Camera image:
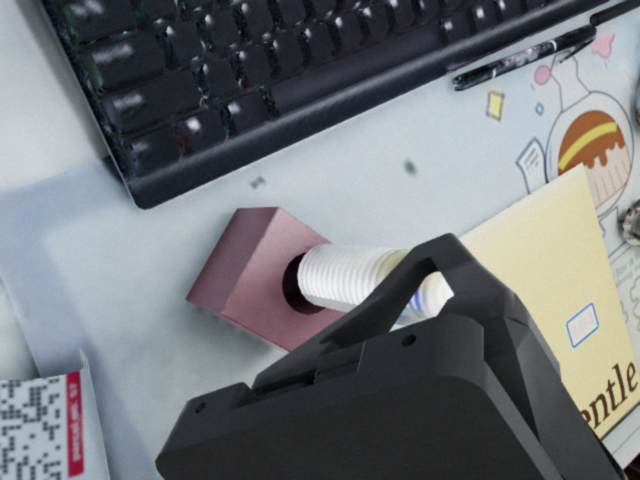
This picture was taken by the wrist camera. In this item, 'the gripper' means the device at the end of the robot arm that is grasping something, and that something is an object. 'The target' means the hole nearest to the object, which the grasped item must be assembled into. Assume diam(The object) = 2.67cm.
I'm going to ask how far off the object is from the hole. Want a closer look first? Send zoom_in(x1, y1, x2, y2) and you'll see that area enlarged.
zoom_in(220, 170, 460, 410)
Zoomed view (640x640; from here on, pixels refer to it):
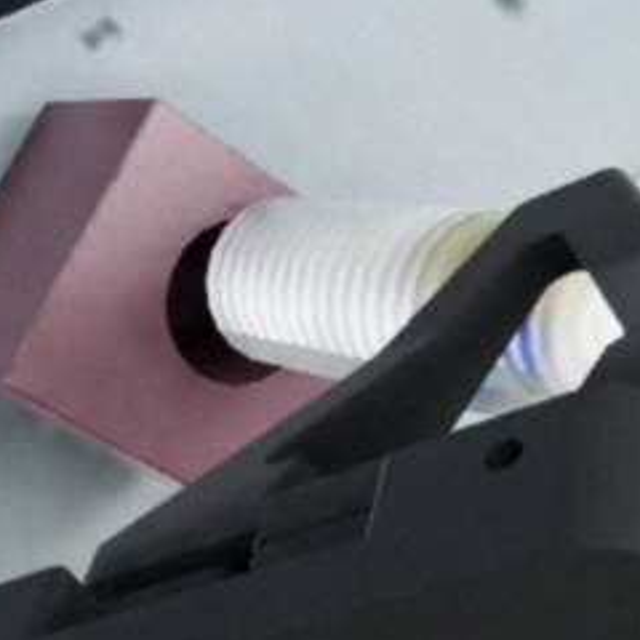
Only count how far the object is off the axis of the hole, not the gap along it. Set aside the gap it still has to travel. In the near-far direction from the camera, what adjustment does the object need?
Move it nearer the camera.
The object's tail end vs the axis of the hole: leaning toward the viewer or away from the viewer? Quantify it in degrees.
away, 1°
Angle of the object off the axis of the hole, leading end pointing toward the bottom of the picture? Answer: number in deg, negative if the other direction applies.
1
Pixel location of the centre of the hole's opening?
(241, 301)
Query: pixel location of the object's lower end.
(272, 279)
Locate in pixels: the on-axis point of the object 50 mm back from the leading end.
(461, 307)
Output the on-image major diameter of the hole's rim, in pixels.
168 px
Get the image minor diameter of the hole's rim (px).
145 px
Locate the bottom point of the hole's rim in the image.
(226, 385)
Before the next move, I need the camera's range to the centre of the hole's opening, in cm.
25.8 cm
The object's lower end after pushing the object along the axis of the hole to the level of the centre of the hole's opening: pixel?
(255, 276)
